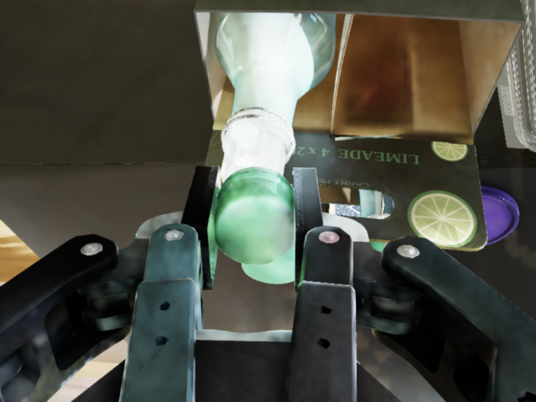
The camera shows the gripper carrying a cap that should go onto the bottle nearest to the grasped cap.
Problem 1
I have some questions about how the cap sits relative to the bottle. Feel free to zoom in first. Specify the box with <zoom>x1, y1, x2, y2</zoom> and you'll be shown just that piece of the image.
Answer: <zoom>180, 100, 350, 270</zoom>
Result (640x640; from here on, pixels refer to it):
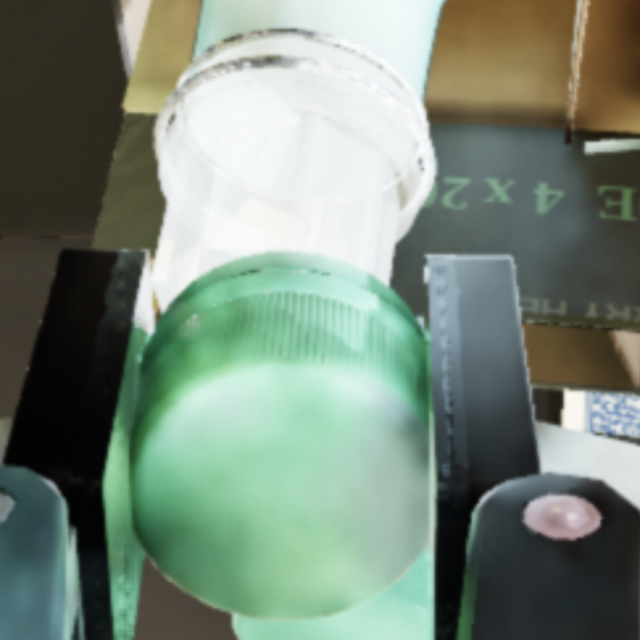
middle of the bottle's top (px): (267, 309)
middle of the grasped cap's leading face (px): (289, 377)
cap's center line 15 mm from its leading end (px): (282, 474)
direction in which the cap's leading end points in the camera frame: [0.02, -0.52, 0.86]
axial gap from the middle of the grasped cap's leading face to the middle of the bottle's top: 6.6 mm
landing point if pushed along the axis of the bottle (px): (299, 316)
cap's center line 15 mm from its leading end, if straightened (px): (265, 526)

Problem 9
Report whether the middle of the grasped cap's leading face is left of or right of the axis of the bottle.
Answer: right

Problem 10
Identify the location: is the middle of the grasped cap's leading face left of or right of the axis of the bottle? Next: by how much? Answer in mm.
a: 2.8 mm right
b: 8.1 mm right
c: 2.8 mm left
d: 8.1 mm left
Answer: a

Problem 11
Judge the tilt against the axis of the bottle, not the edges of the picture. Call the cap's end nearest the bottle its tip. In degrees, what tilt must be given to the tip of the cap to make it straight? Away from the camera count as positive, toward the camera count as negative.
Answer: -25°

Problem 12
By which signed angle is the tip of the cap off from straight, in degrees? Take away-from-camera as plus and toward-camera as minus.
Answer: +25°

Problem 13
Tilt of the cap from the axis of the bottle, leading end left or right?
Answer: left

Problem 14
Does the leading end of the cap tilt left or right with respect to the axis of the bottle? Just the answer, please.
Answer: left
